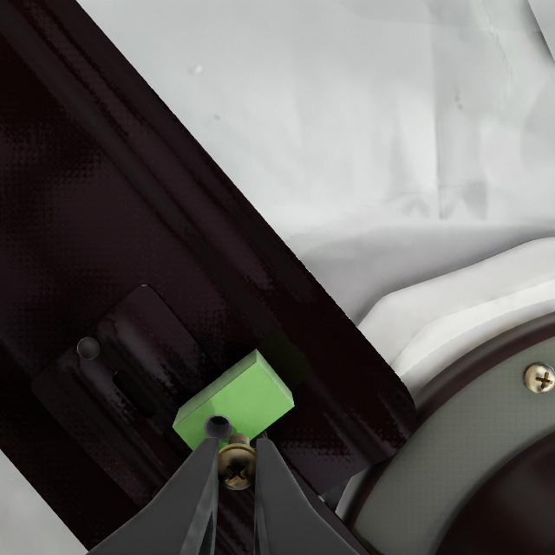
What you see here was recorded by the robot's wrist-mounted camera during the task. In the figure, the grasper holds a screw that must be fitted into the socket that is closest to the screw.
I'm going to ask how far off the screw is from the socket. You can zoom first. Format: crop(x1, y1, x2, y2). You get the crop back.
crop(170, 360, 290, 480)
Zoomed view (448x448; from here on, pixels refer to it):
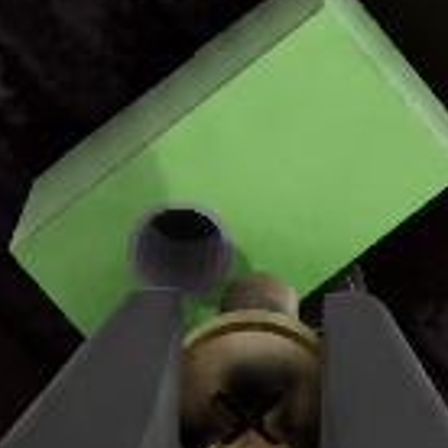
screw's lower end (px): (259,302)
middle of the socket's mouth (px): (180,250)
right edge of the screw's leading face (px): (299,306)
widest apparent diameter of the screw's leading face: 79 px
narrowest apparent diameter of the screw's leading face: 69 px
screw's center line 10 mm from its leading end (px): (252,396)
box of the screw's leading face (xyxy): [220, 267, 299, 336]
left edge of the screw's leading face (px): (220,298)
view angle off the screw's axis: 32°
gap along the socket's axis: 2.9 mm
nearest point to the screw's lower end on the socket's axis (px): (177,269)
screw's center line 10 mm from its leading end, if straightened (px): (255,377)
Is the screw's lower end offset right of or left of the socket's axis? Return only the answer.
right
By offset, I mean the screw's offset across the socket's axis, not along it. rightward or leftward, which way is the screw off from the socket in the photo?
rightward
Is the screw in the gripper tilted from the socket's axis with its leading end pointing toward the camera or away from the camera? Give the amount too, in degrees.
toward, 7°
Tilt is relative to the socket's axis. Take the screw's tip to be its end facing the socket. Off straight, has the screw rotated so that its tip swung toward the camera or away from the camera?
Toward the camera
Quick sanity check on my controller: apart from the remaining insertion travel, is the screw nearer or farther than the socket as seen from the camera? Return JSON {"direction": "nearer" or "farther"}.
{"direction": "farther"}
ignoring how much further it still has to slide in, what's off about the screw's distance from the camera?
it's too far
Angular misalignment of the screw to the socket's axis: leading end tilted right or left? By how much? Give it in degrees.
0°
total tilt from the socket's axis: 7°
